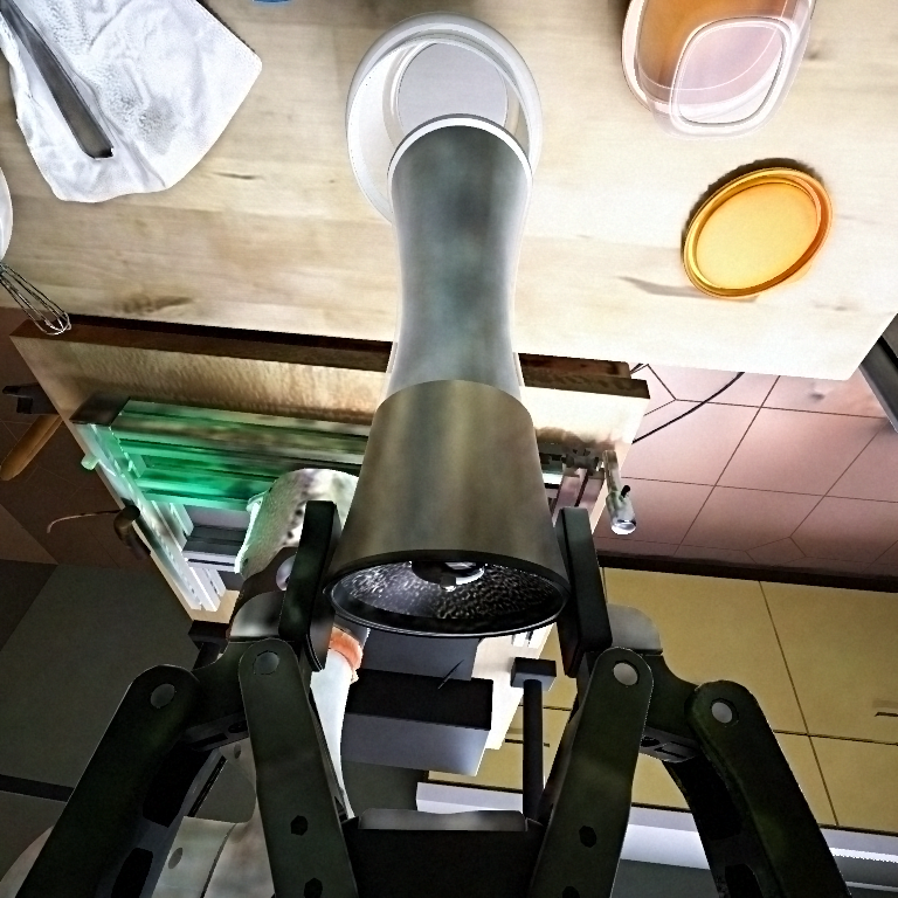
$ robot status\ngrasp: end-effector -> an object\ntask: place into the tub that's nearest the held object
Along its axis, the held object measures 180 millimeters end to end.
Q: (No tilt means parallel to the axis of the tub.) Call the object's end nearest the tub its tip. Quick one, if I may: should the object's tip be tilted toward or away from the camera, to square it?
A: Away
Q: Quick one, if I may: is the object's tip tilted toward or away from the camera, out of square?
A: Toward
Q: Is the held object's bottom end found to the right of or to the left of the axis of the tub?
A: Right
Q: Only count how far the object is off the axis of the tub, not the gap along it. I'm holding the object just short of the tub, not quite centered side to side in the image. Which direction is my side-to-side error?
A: Rightward.
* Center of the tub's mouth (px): (438, 153)
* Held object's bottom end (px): (459, 189)
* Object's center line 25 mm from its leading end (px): (458, 224)
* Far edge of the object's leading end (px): (441, 248)
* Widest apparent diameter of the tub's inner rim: 198 px
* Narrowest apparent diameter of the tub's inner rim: 177 px
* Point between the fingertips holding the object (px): (448, 509)
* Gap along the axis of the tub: 28.1 mm
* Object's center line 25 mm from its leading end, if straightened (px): (454, 214)
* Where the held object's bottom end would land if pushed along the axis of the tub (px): (464, 164)
